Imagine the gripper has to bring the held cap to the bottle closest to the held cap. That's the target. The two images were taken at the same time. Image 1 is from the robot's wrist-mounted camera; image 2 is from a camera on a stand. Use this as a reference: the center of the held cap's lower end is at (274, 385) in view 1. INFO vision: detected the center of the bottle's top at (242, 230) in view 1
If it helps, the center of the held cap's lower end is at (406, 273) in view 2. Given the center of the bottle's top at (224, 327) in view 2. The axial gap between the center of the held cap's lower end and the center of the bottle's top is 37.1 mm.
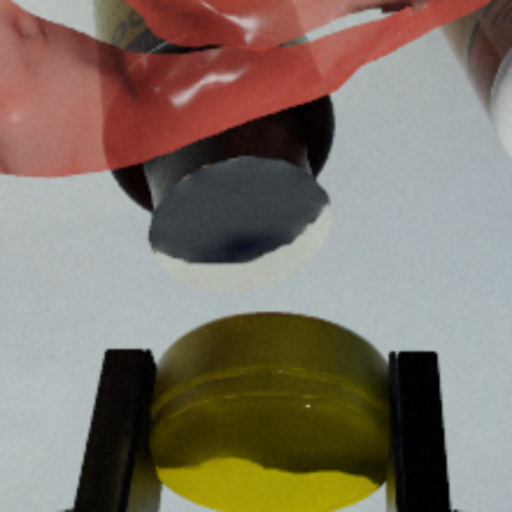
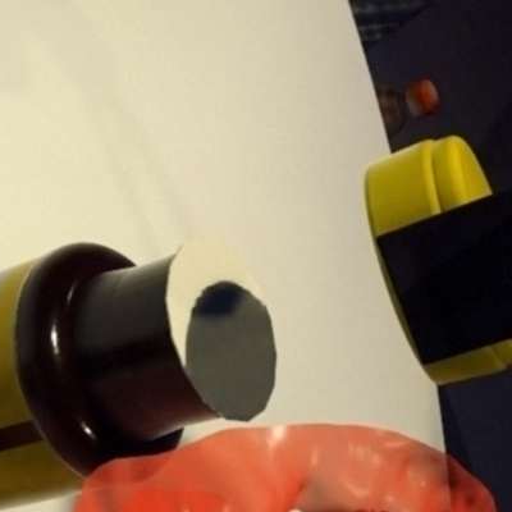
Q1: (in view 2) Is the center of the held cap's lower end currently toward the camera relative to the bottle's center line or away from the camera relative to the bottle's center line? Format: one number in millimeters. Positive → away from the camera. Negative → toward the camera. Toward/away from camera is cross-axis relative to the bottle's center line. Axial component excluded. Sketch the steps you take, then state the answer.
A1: View 2: leading end at (406, 273), bottle at (224, 327)
View 1: leading end at (274, 385), bottle at (242, 230)
Let g be the gap along the axis, d the offset away from view 2's camera, and s the offset downward in view 2
s ≈ -0.3 mm
In view 2 it looks 32.1 mm out along the axis: 0.86 g + 0.51 d = 32.1
In view 1 it looks -0.4 mm across the axis (right is positive): -0.99 d + 0.11 s = -0.4
Solving: g = 37.1 mm, d = 0.4 mm
=> 0.4
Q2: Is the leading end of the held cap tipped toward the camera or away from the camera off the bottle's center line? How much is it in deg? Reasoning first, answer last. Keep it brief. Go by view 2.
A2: If it were straight, the held cap would be seen about 67° from end-on
It's seen about 79° from end-on
Its tail end leans 79 - 67 = 12° away from the camera, so its leading end points toward the camera
=> 12° toward
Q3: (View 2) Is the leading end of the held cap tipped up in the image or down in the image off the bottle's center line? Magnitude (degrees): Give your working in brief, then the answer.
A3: Leading end at (406, 273)
10 mm back along its center line: (465, 254)
If it were straight, that would be at (462, 257)
The difference has a component of 1.5 px up in the image
At about 6.0 px/mm, that's 1.5 / 6.0 = 0.2 mm
Its tail end leans asin(0.2 / 10) = 1° that way, so its leading end points down in the image
=> 1° down
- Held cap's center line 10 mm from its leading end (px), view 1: (272, 437)
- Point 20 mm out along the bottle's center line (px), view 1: (259, 307)
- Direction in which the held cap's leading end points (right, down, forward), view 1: [0.01, -0.77, 0.64]
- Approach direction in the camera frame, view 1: [-0.21, -0.74, 0.64]
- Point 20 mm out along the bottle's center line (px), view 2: (318, 300)
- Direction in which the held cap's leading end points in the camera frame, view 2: [-0.85, 0.28, 0.45]
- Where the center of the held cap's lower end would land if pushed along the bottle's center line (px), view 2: (225, 326)
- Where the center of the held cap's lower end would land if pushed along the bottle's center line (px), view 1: (240, 231)
